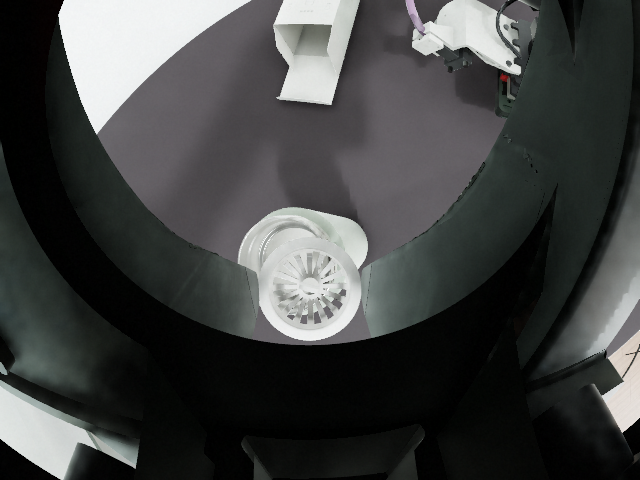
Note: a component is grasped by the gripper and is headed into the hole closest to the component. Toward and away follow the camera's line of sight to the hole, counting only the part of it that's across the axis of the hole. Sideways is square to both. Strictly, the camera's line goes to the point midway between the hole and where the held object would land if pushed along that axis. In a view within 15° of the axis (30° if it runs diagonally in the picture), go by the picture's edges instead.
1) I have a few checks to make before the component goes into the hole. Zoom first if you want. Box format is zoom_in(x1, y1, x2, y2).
zoom_in(180, 170, 450, 440)
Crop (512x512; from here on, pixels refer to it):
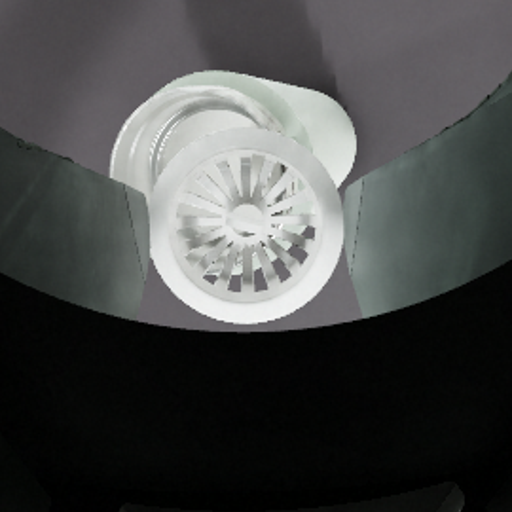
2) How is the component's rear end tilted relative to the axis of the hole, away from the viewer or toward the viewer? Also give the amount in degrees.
Toward, 16°
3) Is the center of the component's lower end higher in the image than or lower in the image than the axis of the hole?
Lower
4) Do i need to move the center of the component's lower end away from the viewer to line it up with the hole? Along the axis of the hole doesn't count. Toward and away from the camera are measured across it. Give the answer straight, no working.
Yes
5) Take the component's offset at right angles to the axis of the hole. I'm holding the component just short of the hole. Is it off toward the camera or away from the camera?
It's off toward the camera.
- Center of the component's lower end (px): [246, 220]
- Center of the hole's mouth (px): [191, 182]
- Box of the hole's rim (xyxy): [112, 91, 281, 270]
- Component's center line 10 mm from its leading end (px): [245, 224]
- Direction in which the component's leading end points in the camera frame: [-0.01, 0.07, 1.00]
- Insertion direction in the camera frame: [0.24, -0.04, 0.97]
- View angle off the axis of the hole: 23°
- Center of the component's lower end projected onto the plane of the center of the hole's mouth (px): [253, 215]
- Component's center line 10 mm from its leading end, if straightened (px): [234, 228]
